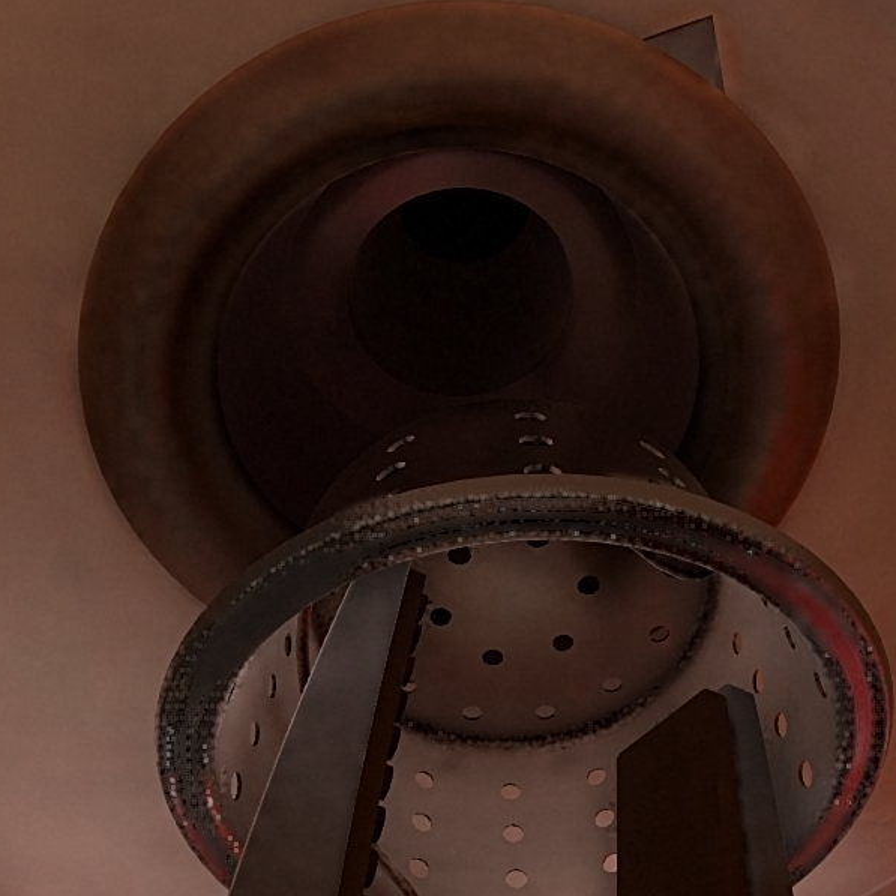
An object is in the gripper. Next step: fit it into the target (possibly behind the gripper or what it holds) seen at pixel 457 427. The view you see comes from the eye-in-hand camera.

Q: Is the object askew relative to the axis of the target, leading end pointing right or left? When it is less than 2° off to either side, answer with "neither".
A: neither
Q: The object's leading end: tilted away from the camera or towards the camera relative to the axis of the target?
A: Away
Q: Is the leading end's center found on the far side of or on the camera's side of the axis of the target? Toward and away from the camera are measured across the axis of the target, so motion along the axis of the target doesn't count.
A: Far side
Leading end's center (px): [513, 598]
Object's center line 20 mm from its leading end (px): [521, 690]
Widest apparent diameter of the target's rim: 630 px
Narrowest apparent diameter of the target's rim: 554 px
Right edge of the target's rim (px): [768, 422]
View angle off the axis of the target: 29°
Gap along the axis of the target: 9.9 mm
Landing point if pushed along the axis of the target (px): [509, 556]
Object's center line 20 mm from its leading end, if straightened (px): [524, 704]
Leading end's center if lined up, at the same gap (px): [456, 464]
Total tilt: 8°
